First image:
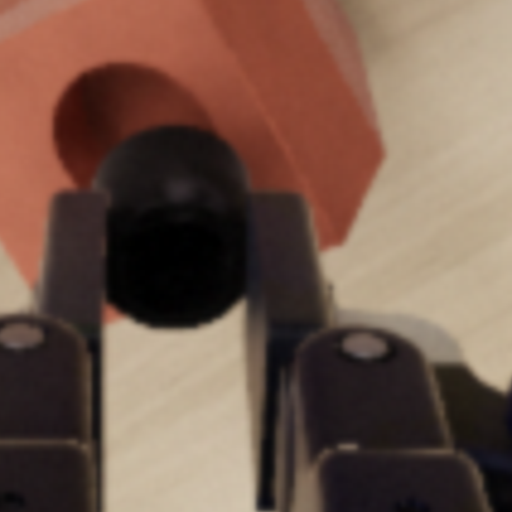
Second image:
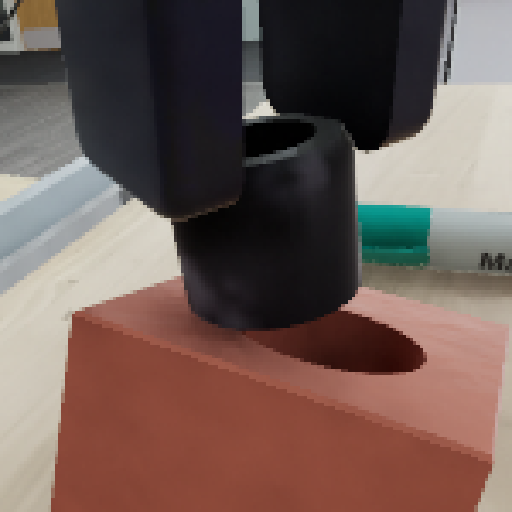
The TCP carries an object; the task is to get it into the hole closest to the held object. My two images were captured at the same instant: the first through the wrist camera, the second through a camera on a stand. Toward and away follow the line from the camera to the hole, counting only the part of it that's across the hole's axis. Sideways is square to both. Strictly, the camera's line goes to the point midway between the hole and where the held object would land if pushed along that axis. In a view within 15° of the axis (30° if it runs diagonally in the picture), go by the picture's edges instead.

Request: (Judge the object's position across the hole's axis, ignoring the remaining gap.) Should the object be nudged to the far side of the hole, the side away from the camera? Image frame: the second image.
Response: Yes

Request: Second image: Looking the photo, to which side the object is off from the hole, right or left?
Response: Left

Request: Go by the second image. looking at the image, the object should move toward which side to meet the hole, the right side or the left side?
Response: the right side

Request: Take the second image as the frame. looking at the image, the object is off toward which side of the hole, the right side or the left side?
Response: the left side

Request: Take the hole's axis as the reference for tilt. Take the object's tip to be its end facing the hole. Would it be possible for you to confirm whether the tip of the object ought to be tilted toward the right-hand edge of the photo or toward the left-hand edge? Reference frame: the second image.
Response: It ought to be tilted toward the left-hand edge.

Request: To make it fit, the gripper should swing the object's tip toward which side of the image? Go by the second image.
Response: Left

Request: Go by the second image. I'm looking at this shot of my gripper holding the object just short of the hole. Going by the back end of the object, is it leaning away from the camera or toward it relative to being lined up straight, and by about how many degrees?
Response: Toward the camera, 15°
